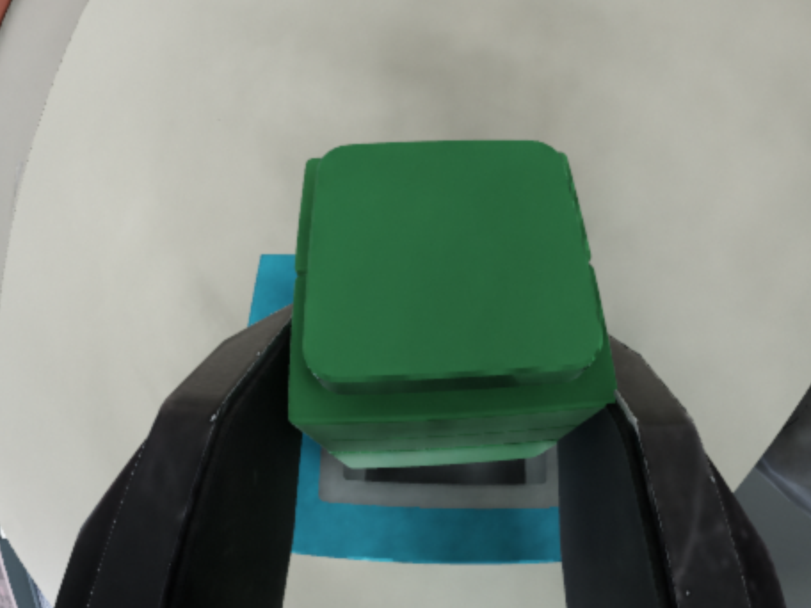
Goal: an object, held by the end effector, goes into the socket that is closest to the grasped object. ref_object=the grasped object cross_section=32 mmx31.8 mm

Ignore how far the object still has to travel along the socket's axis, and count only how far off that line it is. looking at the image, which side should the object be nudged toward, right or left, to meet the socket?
right
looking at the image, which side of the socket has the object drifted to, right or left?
left
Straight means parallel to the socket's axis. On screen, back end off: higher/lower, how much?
Higher, 2°
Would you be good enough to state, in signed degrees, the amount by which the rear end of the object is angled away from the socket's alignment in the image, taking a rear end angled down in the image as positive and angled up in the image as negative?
-2°
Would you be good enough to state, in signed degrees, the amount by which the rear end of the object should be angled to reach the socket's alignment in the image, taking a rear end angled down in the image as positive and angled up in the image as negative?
+2°
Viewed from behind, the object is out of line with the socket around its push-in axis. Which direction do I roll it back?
Clockwise
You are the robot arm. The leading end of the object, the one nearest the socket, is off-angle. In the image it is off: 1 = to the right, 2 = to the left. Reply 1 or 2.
2
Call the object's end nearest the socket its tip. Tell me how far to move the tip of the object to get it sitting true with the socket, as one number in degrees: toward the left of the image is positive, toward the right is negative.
-2°
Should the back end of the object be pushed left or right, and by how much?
Left, 2°
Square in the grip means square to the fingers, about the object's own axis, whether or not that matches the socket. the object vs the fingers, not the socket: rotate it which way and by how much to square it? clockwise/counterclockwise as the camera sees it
clockwise, 6°
